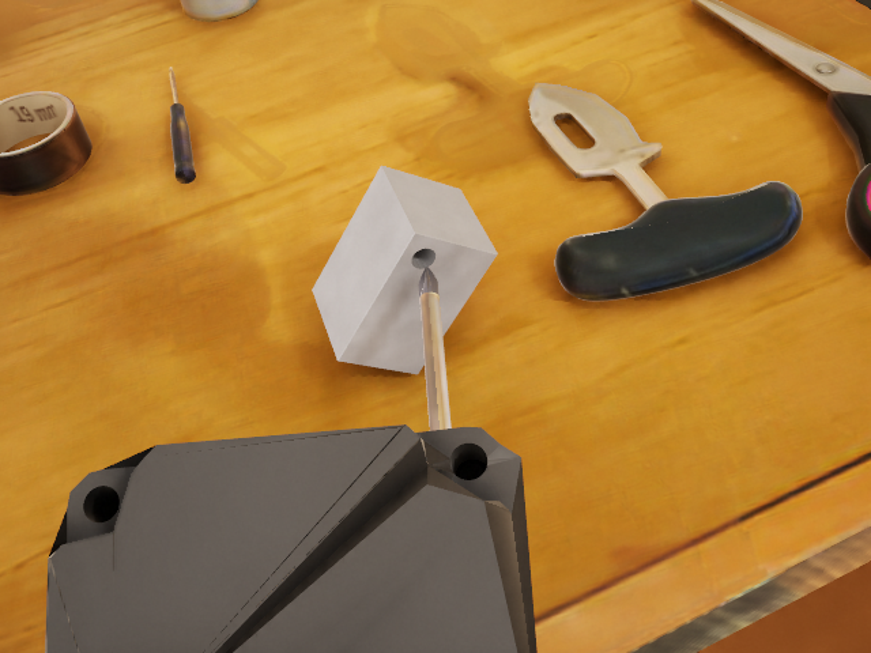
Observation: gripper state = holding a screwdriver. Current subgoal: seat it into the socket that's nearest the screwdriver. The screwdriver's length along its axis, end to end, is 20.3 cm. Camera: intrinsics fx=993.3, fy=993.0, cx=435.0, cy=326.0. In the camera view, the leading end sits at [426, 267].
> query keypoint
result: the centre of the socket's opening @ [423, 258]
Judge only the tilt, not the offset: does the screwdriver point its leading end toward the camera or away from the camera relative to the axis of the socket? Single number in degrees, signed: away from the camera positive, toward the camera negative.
-4
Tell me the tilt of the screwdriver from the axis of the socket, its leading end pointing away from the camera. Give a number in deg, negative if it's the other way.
-4
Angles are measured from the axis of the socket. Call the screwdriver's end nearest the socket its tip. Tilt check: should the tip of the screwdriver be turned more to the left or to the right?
left
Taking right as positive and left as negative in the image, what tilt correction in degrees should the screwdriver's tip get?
-16°
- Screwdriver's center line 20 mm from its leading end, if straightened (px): [452, 319]
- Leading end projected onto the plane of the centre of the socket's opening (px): [422, 259]
